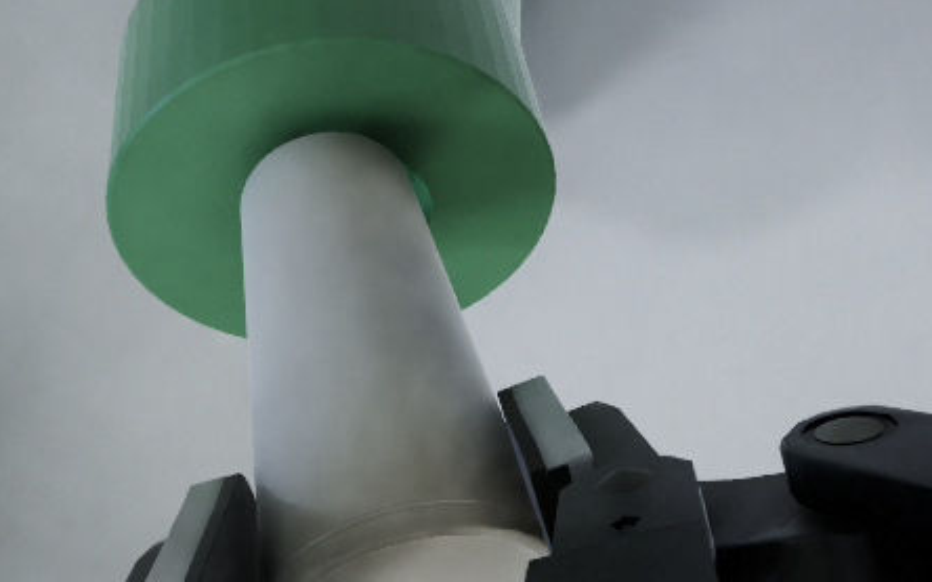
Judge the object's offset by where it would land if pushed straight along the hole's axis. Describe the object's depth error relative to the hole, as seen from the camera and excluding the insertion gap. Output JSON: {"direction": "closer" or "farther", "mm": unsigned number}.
{"direction": "closer", "mm": 11.0}
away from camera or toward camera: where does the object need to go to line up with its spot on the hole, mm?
away from camera, 11.0 mm
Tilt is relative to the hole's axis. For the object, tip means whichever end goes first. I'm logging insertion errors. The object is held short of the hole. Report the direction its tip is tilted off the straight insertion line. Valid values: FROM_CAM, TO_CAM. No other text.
FROM_CAM
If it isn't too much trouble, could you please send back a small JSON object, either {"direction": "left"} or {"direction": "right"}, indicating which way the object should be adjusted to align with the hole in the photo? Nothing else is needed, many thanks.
{"direction": "right"}
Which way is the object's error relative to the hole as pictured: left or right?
Left
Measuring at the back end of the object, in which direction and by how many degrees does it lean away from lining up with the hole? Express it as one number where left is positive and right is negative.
-4°
